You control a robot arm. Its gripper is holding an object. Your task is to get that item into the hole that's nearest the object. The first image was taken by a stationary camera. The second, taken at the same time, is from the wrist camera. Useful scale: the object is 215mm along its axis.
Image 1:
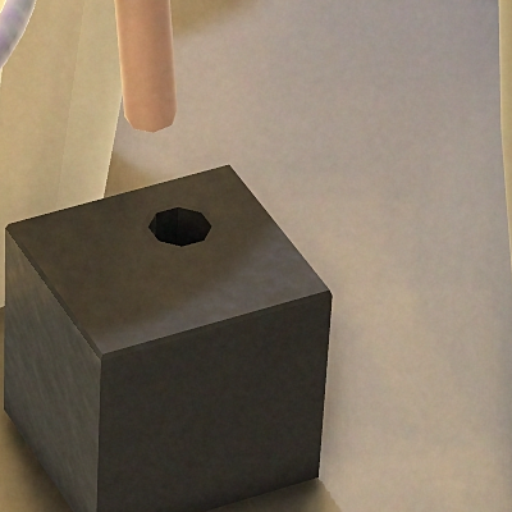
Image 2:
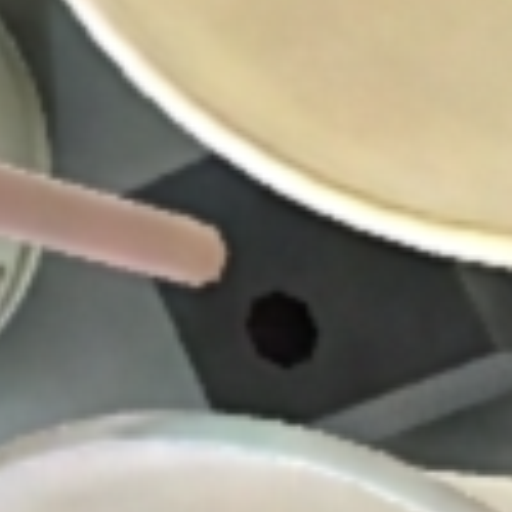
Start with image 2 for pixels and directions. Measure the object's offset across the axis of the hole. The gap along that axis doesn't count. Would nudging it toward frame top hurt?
Yes
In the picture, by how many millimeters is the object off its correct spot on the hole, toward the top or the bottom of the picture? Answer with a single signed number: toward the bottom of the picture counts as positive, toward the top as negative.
-6.8 mm
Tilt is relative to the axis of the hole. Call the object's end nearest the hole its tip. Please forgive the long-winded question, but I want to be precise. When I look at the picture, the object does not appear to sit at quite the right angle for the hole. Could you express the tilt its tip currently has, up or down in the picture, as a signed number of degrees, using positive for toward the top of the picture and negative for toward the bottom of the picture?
-7.0°
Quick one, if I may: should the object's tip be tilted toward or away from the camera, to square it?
Toward
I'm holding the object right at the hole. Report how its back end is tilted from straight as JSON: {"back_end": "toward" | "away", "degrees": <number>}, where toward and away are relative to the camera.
{"back_end": "toward", "degrees": 5.9}
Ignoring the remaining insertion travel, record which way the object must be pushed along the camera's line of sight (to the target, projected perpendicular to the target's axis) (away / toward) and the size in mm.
Away, 4.7 mm
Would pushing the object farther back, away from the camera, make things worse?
No
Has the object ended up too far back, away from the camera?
No
